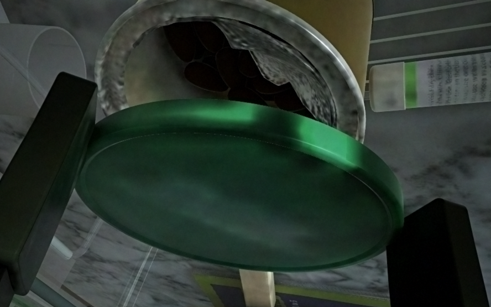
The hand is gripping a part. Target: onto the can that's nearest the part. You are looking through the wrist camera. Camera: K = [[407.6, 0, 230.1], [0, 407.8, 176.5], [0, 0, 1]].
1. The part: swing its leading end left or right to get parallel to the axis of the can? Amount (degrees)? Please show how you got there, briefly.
Leading end at [235, 201]
10 mm back along its center line: [229, 234]
If it were straight, that would be at [225, 231]
The difference has a component of 5.2 px right
At about 3.75 px/mm, that's 5.2 / 3.75 = 1.4 mm
Its rear end leans asin(1.4 / 10) = 8° that way, so its leading end points left
Final answer: Right, 8°
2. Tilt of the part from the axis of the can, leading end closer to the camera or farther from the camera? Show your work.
Leading end at [235, 201]
10 mm back along its center line: [229, 234]
If it were straight, that would be at [225, 231]
The difference has a component of 2.6 px farther from the camera
At about 1.86 px/mm, that's 2.6 / 1.86 = 1.4 mm
Its rear end leans asin(1.4 / 10) = 8° that way, so its leading end points closer to the camera
Final answer: Closer
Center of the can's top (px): [222, 125]
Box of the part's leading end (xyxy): [78, 97, 403, 255]
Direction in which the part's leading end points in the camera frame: [0.16, -0.87, 0.47]
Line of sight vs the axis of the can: 47°
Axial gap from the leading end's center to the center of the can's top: 26.1 mm
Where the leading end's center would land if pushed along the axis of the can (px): [256, 136]
